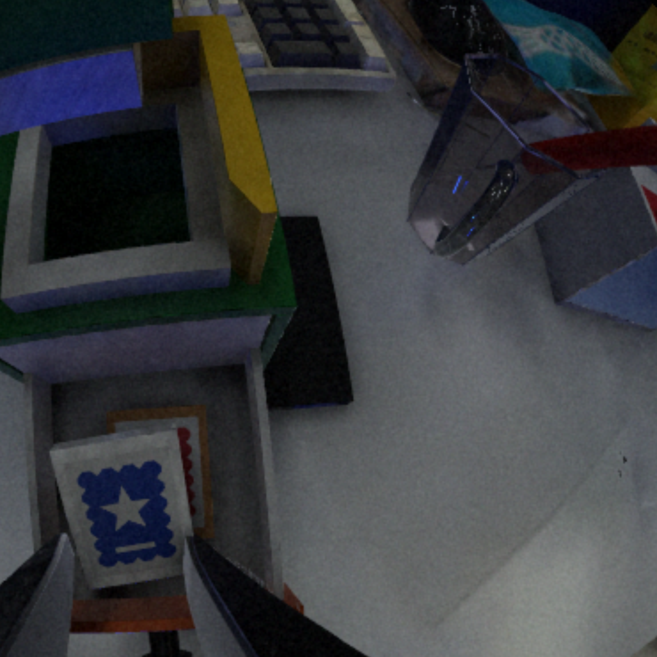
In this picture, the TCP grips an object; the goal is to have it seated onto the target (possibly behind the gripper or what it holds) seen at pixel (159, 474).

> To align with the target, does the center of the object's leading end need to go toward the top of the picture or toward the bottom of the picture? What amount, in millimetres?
Up, 9.1 mm
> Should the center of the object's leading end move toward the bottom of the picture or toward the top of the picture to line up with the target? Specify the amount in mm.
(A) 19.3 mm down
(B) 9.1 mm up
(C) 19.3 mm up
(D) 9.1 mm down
B
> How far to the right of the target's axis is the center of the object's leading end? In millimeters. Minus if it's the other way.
-6.5
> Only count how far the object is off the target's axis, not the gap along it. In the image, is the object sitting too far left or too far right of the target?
Left
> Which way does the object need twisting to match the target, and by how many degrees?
Clockwise, 6.0°
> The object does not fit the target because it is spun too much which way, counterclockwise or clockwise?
counterclockwise
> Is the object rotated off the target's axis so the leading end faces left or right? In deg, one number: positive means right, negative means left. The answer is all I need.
-8.8
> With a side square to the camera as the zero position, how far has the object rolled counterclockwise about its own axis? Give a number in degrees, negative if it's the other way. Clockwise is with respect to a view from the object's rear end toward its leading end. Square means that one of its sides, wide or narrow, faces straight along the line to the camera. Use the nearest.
12.1
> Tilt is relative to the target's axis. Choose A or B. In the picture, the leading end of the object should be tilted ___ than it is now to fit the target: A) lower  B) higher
A
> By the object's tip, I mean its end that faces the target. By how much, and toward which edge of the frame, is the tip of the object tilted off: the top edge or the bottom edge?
22.8° toward the top edge
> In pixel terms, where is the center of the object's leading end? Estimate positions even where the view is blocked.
[128, 506]
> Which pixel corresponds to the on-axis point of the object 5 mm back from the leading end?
[128, 515]
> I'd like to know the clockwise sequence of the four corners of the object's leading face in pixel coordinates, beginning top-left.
[53, 443], [174, 422], [196, 560], [90, 578]
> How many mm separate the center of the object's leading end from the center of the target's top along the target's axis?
Can't tell exactly when looking along the axis: roughly 7 to 21 mm. A side view would settle it.
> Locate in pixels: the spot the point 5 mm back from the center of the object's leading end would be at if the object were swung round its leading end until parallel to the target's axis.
[125, 507]
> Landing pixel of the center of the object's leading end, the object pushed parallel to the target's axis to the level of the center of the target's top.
[138, 503]
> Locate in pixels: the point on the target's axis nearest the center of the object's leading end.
[152, 472]
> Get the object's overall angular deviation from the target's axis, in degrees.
24.6°
